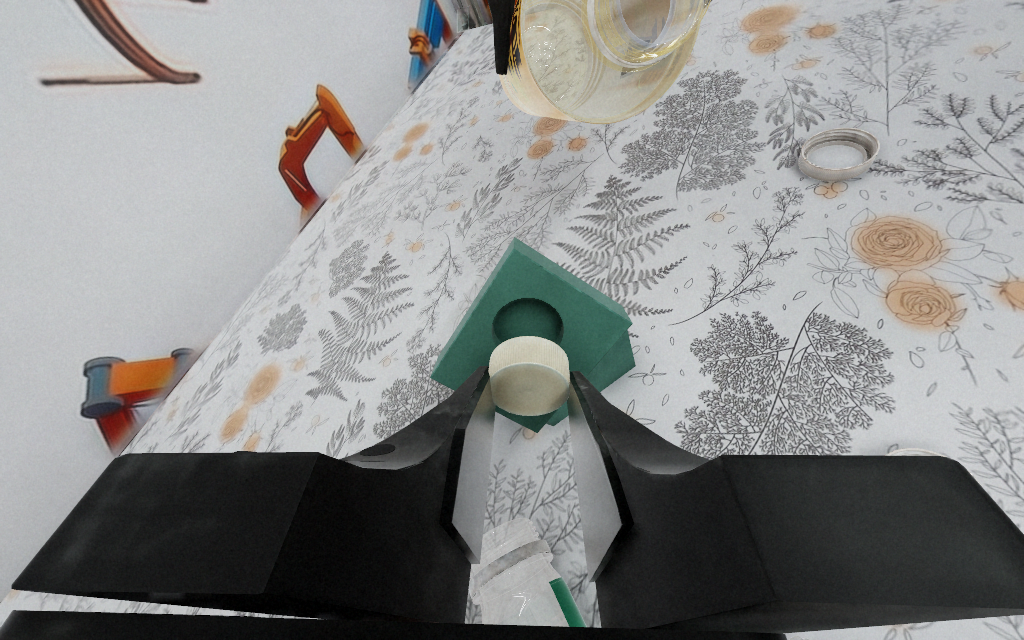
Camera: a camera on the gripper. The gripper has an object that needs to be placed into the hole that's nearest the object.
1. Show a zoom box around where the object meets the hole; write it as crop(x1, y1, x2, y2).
crop(430, 270, 610, 450)
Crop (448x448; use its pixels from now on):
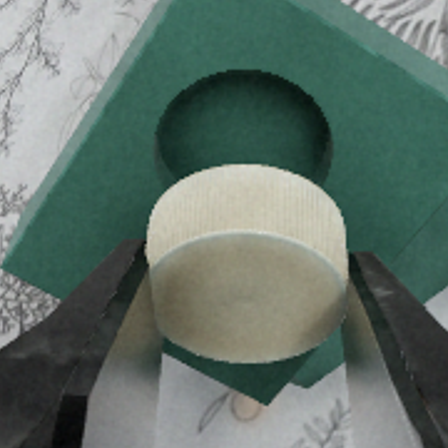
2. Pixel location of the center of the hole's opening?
(242, 152)
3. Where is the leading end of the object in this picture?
(246, 235)
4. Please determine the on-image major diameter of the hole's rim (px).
180
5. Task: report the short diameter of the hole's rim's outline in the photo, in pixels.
159
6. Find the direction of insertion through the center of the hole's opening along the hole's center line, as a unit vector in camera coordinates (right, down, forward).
[0.03, -0.43, 0.90]
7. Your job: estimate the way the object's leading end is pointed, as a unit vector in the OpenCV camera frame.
[0.05, -0.65, 0.76]
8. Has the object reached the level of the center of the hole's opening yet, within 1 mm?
No
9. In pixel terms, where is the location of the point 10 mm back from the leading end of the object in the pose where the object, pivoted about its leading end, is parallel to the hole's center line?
(247, 272)
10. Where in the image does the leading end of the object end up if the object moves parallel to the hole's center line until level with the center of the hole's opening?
(244, 173)
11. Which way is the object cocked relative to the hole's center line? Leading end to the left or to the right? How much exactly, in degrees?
2° right
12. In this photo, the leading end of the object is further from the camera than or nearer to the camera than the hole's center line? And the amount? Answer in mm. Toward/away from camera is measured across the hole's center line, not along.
4.2 mm further
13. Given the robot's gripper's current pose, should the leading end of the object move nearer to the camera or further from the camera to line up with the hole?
Nearer
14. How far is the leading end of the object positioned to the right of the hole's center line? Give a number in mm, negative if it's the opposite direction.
0.2
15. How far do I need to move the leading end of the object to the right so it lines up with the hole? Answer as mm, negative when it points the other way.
-0.2
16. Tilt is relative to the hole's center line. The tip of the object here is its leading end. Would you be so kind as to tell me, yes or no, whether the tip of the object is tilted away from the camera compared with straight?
No
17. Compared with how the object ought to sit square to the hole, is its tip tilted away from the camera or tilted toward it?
Toward it
